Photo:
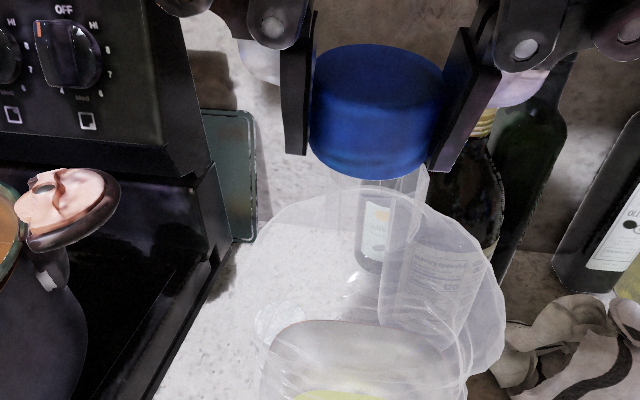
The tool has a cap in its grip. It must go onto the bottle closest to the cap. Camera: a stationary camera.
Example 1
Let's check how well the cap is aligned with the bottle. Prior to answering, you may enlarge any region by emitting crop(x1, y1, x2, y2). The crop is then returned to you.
crop(230, 30, 490, 290)
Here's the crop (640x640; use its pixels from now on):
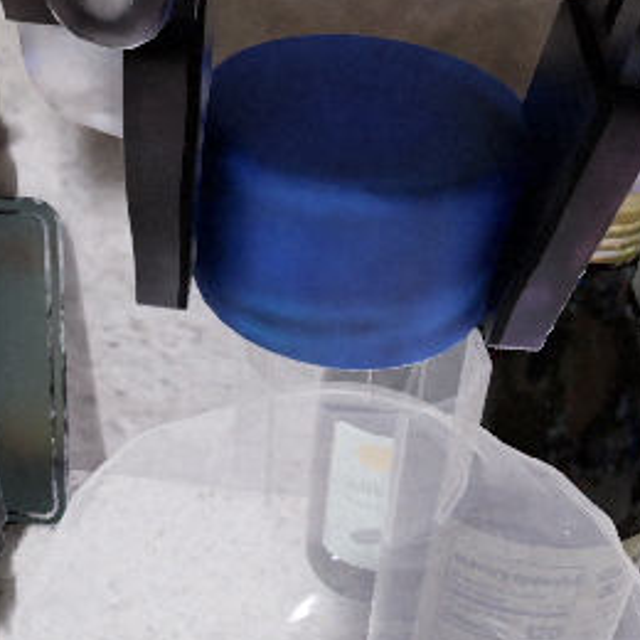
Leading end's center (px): (337, 275)
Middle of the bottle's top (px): (360, 345)
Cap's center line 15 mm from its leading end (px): (354, 183)
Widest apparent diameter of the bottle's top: 257 px
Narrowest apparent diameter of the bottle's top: 134 px
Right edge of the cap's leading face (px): (484, 296)
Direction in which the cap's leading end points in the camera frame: [-0.05, 0.69, 0.72]
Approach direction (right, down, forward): [0.00, 0.80, 0.60]
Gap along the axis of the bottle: 7.3 mm
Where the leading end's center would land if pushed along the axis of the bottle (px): (333, 319)

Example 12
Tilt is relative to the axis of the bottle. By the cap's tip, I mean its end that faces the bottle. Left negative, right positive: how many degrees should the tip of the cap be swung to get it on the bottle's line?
5°

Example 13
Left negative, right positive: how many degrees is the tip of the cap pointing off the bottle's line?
-5°

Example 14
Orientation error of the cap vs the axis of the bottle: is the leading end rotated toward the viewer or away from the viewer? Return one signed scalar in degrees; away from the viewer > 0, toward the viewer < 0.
9

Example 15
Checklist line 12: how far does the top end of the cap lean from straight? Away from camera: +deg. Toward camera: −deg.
-9°

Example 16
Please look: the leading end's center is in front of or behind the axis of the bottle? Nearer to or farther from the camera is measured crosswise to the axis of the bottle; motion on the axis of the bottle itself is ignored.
Behind
